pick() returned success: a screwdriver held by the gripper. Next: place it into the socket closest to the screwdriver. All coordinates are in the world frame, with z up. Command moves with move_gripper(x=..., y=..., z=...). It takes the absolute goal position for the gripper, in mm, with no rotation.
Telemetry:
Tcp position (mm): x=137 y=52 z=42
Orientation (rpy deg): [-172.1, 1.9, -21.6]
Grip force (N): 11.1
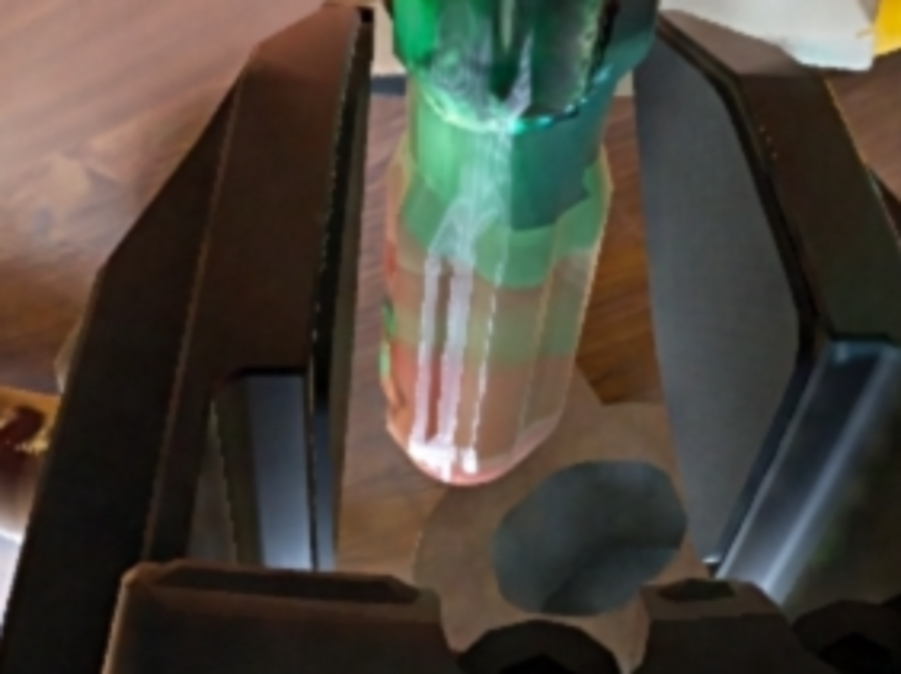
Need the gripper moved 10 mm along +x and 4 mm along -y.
move_gripper(x=147, y=48, z=42)
